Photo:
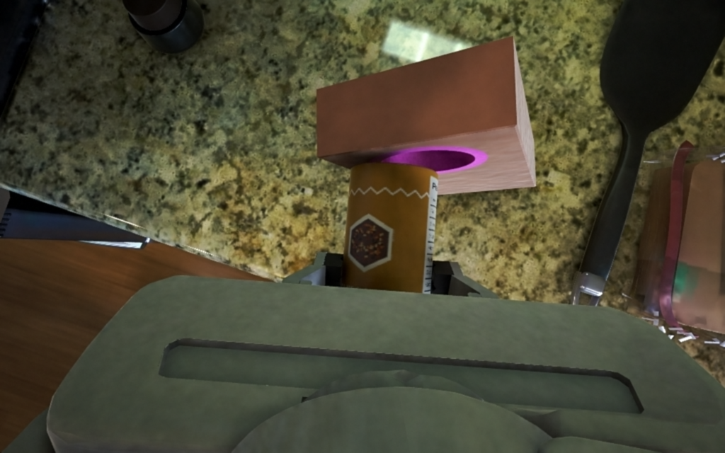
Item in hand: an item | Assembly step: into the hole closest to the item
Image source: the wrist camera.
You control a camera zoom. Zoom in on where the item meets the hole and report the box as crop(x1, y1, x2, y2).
crop(250, 70, 530, 350)
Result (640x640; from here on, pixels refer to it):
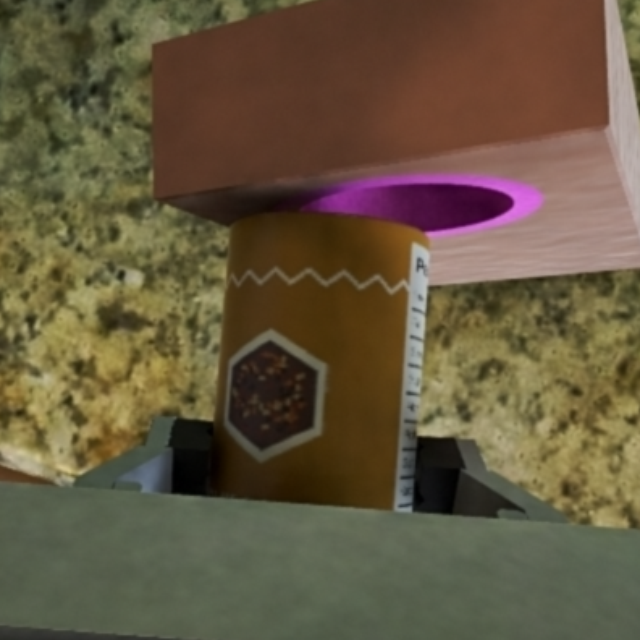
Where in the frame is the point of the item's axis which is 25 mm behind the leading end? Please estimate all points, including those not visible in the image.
(321, 338)
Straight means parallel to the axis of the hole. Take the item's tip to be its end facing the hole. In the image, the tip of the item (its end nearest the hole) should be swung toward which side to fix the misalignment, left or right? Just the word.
left
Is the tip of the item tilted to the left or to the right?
The tip is tilted to the right.
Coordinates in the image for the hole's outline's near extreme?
(408, 183)
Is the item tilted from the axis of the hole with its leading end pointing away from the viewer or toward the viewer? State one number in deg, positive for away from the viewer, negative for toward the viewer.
1
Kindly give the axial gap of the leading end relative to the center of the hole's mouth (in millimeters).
6.0 mm
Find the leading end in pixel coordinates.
(328, 235)
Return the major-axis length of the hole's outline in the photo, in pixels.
216 px
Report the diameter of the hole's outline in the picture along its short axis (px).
50 px
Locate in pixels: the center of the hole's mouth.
(403, 212)
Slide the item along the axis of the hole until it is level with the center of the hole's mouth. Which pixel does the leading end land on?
(328, 211)
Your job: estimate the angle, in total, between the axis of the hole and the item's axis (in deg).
6 degrees
